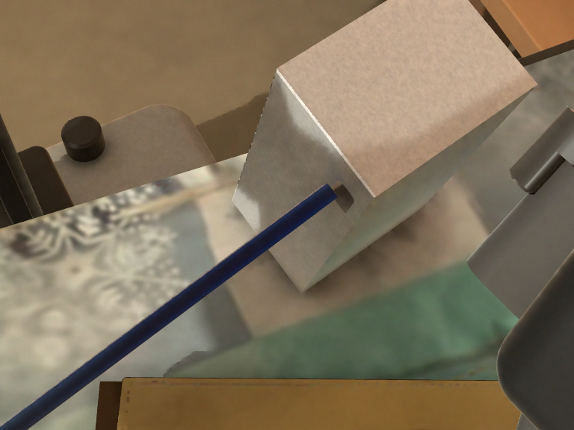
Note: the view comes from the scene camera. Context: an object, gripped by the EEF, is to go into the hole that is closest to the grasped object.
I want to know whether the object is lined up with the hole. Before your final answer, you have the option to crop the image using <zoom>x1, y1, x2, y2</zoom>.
<zoom>210, 100, 380, 270</zoom>
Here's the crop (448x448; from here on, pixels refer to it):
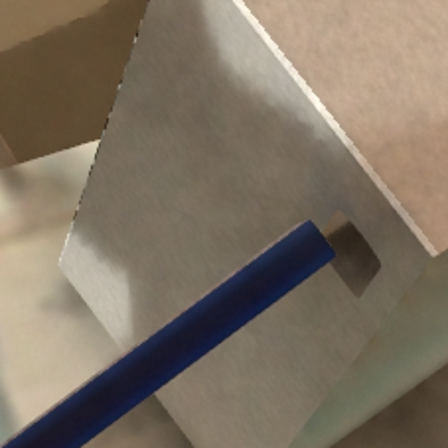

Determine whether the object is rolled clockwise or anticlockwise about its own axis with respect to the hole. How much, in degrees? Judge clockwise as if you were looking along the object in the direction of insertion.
Clockwise, 11 deg

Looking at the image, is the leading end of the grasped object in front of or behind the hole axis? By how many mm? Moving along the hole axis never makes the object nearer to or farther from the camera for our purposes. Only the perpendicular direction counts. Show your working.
Leading end at [318, 239], hole at [348, 253]
Gap along the axis ≈ 3.1 mm
Pushed straight in, it lands at [342, 222]
Its miss has a component of 13.0 px toward the viewer
Scale that way ≈ 3.73 px/mm
Offset = 13.0 / 3.73 = 3.5 mm
=> In front, 3.5 mm

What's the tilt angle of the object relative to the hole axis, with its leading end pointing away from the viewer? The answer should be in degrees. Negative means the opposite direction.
-13

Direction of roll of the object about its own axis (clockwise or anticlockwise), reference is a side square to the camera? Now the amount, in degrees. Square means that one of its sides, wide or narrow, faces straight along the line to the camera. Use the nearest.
Clockwise, 3 deg

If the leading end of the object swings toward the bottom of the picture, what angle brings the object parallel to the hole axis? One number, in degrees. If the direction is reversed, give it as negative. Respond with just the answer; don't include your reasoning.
2

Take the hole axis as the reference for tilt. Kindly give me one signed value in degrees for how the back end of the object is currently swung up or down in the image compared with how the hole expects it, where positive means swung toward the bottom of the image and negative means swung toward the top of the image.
+2°
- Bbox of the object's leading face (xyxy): [298, 217, 339, 259]
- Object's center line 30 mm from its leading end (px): [68, 425]
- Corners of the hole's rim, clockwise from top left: [339, 205], [384, 263], [358, 300], [315, 244]
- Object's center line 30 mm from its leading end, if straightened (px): [68, 408]
